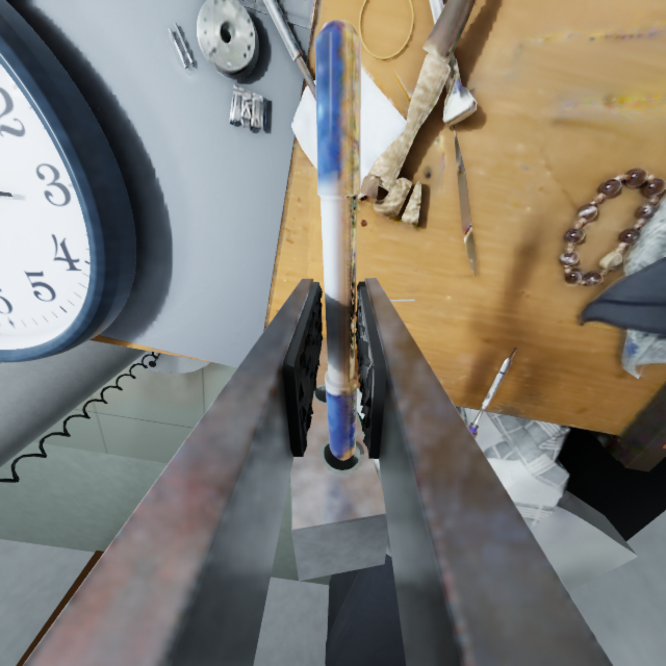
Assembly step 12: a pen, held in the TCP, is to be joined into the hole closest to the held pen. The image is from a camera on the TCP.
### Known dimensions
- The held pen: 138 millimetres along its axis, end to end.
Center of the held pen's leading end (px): [342, 452]
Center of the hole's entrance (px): [341, 453]
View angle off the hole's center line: 40°
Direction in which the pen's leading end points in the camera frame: [0.03, 0.85, 0.52]
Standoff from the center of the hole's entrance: 5 mm
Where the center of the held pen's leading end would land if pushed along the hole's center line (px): [342, 459]
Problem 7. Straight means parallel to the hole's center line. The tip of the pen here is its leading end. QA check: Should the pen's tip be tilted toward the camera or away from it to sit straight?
The tip should be tilted 5° toward the camera.
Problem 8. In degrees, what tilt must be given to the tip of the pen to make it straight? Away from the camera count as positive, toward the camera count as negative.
-5°
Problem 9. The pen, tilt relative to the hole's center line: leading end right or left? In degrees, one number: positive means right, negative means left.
0
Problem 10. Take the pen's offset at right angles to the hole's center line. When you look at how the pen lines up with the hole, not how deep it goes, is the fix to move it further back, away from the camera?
Yes
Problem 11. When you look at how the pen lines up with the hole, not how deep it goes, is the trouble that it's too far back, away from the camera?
No
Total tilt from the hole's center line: 5°
